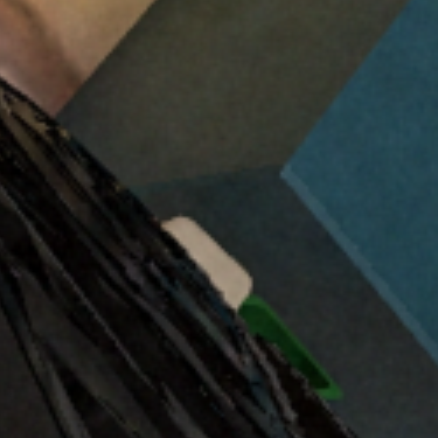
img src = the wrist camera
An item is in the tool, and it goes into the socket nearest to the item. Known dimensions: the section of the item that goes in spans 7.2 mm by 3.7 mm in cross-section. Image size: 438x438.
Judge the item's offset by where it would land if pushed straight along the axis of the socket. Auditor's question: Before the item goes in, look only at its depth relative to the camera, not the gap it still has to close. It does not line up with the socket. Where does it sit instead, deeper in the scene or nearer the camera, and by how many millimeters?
Nearer the camera, 8.2 mm
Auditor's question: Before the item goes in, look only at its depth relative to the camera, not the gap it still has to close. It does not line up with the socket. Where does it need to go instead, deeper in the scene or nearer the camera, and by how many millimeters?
Deeper in the scene, 8.2 mm
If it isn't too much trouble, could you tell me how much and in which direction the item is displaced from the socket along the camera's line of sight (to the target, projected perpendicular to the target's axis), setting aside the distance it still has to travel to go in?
8.2 mm toward the camera
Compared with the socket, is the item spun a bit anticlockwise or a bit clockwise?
anticlockwise
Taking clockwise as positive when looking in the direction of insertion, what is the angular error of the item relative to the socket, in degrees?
-11°
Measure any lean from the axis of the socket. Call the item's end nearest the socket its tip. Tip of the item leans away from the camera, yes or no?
No
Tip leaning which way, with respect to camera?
Toward the camera.
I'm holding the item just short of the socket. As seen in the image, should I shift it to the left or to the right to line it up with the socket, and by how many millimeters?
To the right, 7.0 mm
